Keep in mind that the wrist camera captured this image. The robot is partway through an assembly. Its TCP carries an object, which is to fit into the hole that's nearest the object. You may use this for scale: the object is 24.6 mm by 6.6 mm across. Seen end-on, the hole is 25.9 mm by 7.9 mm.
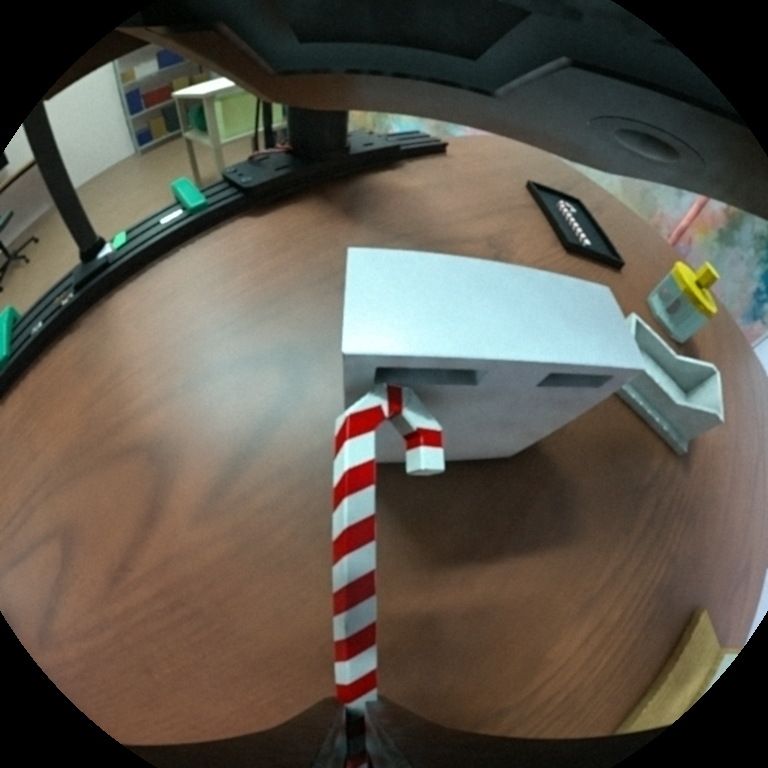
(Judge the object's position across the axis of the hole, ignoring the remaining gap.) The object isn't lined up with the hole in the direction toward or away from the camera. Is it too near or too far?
Too far
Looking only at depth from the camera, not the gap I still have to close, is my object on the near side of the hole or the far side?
It's on the far side.
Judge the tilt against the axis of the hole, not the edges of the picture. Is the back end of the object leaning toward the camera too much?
No
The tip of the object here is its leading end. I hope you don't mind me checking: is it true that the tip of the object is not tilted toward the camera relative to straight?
No
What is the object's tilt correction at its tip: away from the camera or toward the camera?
The tip needs 2° away from the camera.
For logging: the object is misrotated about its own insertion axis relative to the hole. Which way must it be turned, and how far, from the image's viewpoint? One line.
counterclockwise 24 degrees
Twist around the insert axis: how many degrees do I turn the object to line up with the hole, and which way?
24°, counterclockwise
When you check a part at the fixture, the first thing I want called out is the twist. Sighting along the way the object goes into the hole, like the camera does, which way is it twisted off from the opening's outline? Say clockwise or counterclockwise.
clockwise
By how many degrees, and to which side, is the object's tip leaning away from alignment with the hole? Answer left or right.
2 degrees, right
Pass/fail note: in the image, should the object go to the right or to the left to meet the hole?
To the right
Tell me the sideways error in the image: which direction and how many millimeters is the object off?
Left, 9.6 mm
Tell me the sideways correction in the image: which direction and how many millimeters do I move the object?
Right, 9.6 mm
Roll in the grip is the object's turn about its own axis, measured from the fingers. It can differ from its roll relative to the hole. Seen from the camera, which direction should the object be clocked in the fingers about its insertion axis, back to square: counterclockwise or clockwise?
counterclockwise
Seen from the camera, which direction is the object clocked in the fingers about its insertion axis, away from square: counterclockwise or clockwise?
clockwise
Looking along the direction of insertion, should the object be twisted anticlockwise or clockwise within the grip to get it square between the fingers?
anticlockwise
